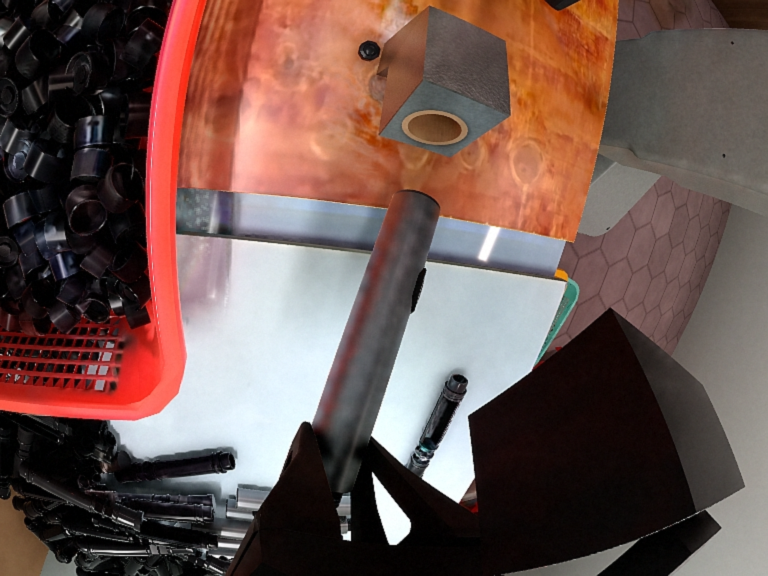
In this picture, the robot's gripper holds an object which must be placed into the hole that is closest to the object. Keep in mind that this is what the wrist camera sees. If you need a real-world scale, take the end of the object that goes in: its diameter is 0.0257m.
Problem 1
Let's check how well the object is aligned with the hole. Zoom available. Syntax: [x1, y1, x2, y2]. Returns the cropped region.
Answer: [240, 60, 600, 420]
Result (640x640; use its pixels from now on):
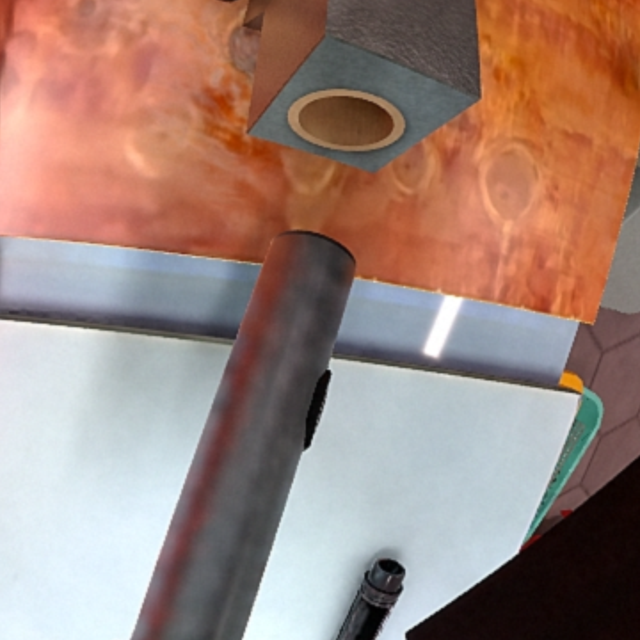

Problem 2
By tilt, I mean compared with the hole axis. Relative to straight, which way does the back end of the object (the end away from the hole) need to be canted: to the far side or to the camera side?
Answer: Far side

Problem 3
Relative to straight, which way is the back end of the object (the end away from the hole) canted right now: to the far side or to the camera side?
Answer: Camera side

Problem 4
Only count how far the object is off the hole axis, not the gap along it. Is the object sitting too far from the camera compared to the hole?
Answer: Yes

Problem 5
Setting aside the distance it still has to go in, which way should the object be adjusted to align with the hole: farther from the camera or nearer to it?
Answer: Nearer

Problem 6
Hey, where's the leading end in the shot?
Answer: (313, 256)

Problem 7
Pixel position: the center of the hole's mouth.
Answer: (346, 122)

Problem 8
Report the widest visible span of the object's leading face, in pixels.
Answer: 89 px

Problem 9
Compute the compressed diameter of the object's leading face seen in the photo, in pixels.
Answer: 46 px

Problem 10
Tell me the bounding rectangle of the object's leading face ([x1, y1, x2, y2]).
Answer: [270, 229, 356, 281]

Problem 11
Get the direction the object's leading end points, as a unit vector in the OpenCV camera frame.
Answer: [0.31, -0.91, 0.28]

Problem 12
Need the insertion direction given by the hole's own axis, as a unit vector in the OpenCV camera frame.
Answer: [0.12, -0.99, 0.09]

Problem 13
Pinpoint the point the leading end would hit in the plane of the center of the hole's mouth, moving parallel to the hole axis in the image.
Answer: (324, 147)
